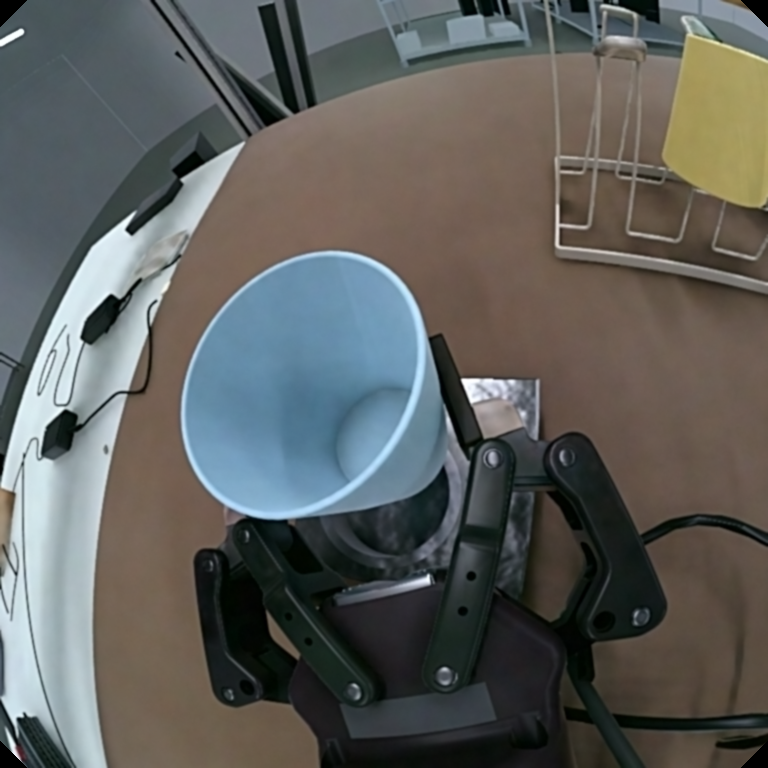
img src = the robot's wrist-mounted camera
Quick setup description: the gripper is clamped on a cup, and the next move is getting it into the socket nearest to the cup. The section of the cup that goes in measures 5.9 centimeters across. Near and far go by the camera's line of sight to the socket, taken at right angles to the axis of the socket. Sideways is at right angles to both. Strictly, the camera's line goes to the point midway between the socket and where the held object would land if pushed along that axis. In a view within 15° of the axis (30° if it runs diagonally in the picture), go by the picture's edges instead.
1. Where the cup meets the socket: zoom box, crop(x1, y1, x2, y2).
crop(190, 320, 580, 710)
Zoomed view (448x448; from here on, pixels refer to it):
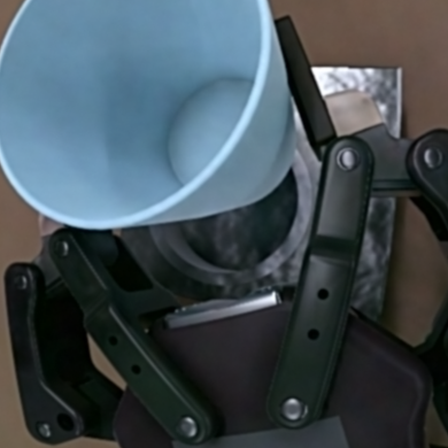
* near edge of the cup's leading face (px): x=288, y=172
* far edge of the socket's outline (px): x=168, y=163
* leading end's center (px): x=229, y=140
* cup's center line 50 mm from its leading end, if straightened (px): x=173, y=94

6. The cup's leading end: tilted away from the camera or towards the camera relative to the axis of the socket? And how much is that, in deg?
away, 2°

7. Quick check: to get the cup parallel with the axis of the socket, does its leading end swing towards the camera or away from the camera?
towards
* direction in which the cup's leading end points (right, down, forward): [0.34, 0.35, 0.87]
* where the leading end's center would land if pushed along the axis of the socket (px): x=238, y=147
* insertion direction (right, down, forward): [0.34, 0.40, 0.85]
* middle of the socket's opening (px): x=223, y=198
